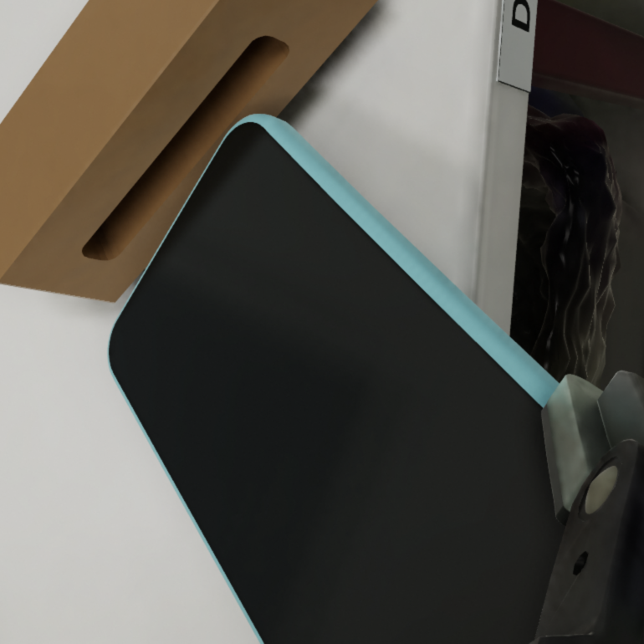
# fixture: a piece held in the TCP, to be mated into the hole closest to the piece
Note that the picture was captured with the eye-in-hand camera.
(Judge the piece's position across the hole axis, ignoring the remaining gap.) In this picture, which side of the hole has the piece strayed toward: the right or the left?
It has strayed toward the left.
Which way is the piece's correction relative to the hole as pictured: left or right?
Right
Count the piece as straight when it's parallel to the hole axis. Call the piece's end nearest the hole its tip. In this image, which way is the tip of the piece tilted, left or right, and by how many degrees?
Left, 8 degrees
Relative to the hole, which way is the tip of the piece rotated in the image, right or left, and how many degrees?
Left, 8 degrees
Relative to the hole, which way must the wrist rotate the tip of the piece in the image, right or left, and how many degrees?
Right, 8 degrees
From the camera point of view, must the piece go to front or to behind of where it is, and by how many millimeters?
To front, 6.6 mm
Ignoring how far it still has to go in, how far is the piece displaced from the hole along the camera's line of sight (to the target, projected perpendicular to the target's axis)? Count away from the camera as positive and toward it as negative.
+6.6 mm
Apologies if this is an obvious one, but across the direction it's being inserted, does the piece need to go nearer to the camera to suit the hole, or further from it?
nearer
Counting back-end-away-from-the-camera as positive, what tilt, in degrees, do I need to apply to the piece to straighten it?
12 degrees
